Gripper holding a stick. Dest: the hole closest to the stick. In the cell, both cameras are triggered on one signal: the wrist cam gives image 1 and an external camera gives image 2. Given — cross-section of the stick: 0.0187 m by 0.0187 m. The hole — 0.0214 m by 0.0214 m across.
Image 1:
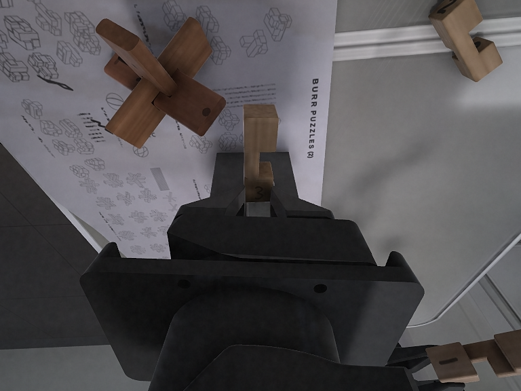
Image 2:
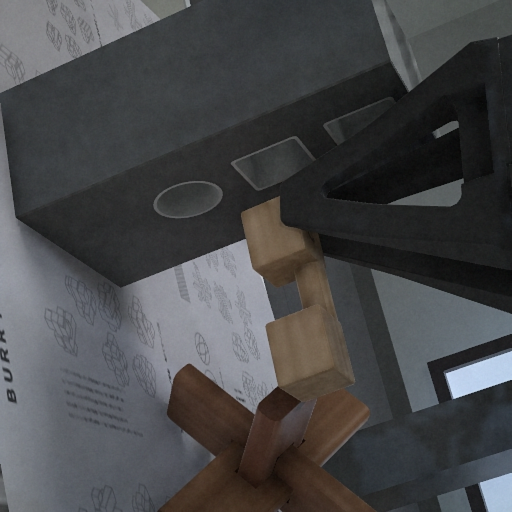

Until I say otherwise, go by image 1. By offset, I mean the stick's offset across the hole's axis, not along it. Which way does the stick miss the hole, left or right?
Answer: left

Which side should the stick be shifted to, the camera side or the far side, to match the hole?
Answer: The camera side, 5 mm.

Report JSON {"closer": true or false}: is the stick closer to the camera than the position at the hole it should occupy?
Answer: {"closer": false}

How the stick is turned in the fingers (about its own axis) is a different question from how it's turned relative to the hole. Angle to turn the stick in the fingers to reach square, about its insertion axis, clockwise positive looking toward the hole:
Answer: +6°

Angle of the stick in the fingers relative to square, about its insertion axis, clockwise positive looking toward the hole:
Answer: -6°

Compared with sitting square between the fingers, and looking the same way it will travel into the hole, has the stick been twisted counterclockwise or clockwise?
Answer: counterclockwise
